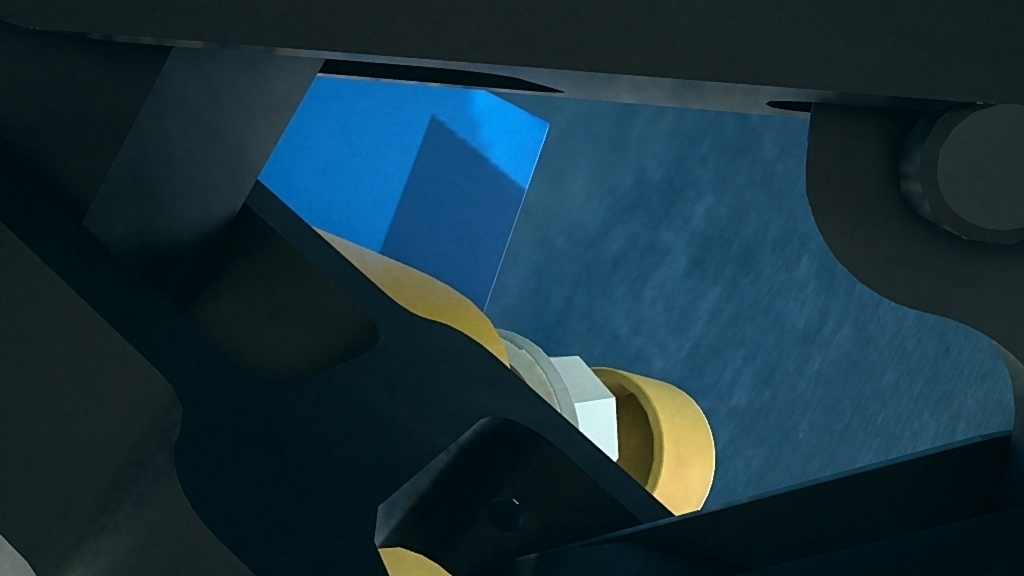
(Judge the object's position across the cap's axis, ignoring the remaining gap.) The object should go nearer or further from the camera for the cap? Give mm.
Further, 2 mm.
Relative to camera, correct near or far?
Far
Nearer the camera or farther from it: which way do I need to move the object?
Farther from it.
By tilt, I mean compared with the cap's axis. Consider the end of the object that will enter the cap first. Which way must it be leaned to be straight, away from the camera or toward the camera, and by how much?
Toward the camera, 3.2°
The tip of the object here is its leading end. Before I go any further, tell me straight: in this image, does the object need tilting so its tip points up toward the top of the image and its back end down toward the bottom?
No
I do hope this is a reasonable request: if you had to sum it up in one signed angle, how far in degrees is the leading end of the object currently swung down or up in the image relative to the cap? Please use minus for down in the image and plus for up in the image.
+11.8°
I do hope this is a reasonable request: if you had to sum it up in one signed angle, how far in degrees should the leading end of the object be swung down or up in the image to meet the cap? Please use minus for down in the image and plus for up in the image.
-11.8°
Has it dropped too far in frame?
No
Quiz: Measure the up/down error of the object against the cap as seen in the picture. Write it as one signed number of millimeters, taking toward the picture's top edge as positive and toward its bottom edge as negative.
+3 mm
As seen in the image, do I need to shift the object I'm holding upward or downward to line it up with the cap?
downward
